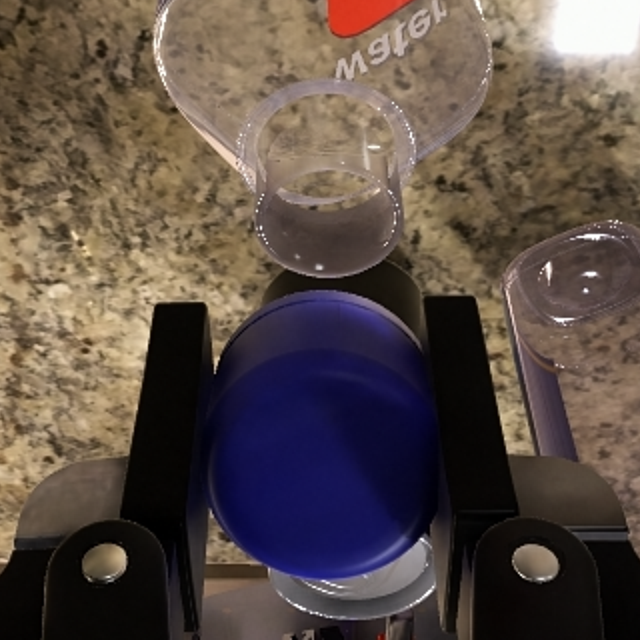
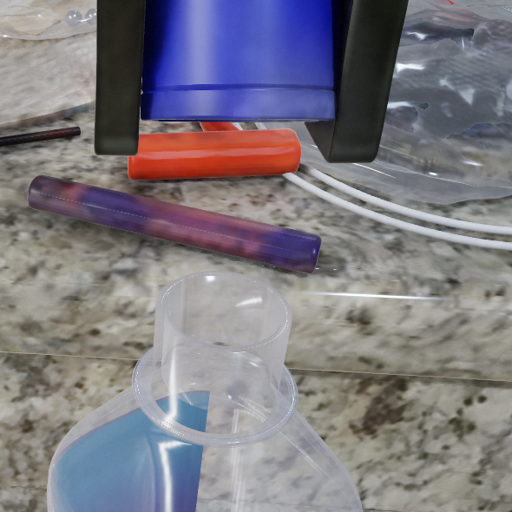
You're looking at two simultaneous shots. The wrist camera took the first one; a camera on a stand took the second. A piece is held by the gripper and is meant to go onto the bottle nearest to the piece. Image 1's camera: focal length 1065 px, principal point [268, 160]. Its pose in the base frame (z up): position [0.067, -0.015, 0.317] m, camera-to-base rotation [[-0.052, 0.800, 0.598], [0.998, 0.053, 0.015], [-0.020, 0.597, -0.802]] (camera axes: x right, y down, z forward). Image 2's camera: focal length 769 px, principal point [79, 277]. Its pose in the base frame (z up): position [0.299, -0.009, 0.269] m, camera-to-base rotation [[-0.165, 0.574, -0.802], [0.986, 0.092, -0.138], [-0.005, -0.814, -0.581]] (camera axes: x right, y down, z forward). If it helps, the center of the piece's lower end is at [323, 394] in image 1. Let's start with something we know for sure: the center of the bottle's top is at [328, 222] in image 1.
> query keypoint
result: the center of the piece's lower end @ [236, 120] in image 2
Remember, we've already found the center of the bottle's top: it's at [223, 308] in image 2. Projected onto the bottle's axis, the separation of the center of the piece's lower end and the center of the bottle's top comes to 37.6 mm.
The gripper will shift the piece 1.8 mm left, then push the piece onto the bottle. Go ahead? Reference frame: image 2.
Not yet. That move goes the wrong way. Swing the piece's rear end 5 deg right and 25 deg to the near side, pivoting on its leading end. Move the piece 1.8 mm right. Then slide it straight on.
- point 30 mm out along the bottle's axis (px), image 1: [334, 355]
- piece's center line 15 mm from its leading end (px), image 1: [322, 444]
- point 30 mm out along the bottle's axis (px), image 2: [241, 164]
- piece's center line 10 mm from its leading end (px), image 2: [239, 56]
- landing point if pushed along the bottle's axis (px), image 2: [213, 306]
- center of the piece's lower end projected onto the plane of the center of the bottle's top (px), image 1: [318, 220]
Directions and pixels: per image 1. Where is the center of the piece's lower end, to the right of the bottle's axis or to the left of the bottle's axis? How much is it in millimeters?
left, 1.7 mm
